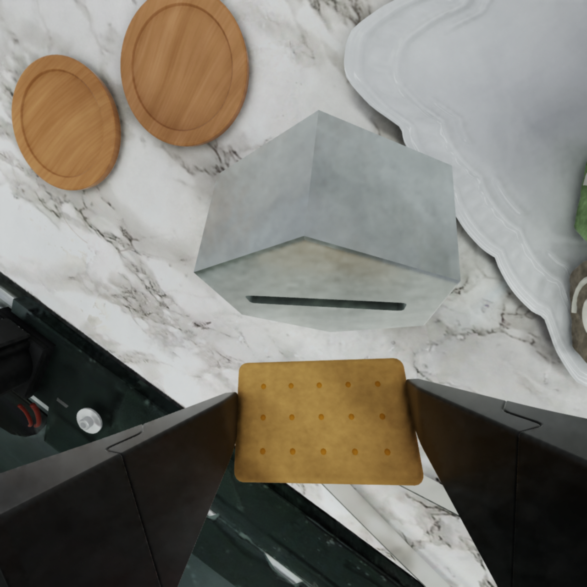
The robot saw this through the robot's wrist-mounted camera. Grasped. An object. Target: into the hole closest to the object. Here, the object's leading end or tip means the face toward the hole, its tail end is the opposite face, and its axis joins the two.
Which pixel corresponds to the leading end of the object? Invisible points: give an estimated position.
(318, 361)
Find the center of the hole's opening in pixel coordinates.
(322, 303)
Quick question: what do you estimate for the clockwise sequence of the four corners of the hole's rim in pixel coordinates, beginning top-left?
(243, 295), (407, 303), (403, 311), (250, 302)
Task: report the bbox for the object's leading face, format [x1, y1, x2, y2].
[239, 356, 401, 366]
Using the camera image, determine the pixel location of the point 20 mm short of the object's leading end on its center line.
(320, 421)
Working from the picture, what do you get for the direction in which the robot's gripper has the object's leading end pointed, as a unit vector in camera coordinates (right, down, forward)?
[0.00, -0.91, 0.42]
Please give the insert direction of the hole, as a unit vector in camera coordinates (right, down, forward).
[0.11, -0.94, 0.34]
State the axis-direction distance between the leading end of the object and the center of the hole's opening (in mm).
21.5
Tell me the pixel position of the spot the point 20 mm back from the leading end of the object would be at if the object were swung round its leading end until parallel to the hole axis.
(313, 421)
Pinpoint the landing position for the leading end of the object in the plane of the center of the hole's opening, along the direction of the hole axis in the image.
(323, 305)
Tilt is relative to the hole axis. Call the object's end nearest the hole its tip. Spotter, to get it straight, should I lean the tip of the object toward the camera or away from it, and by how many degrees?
Toward the camera, 5°
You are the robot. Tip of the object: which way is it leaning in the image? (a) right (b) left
b
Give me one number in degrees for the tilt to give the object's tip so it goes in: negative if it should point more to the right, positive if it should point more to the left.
-7°
